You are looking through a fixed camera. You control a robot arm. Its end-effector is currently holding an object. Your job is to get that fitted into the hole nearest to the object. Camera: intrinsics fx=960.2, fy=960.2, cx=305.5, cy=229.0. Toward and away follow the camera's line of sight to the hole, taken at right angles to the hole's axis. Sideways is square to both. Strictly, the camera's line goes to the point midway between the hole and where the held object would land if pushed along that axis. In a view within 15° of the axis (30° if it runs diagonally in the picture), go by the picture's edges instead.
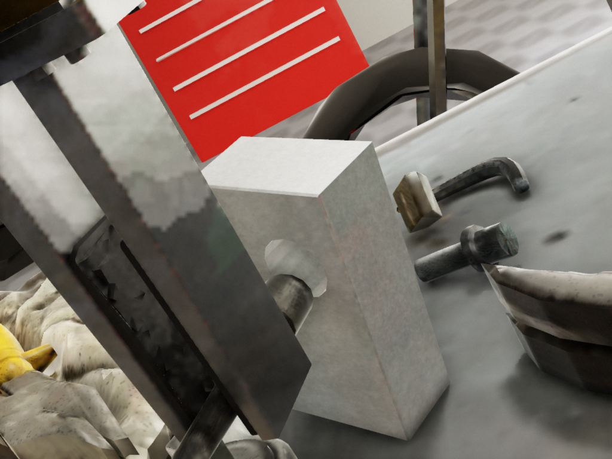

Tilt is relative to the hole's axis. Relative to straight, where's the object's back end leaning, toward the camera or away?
It's leaning toward the camera.

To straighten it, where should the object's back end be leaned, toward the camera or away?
It should be leaned away from the camera.

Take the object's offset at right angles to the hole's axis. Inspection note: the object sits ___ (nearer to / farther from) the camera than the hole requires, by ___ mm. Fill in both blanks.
Farther from, 3.2 mm

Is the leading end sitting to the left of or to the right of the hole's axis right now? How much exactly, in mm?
3.1 mm right

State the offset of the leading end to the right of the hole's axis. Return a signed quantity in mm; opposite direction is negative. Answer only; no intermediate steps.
3.1

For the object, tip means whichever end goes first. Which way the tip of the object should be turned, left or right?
It should be turned to the right.

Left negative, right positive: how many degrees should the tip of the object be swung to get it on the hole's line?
8°
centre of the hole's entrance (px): [295, 268]
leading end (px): [287, 295]
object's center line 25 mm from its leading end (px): [251, 356]
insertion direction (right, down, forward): [0.56, -0.57, 0.60]
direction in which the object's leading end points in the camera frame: [0.31, -0.50, 0.81]
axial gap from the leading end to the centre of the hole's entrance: 5.1 mm
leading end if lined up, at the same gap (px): [283, 281]
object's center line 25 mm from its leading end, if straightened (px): [226, 361]
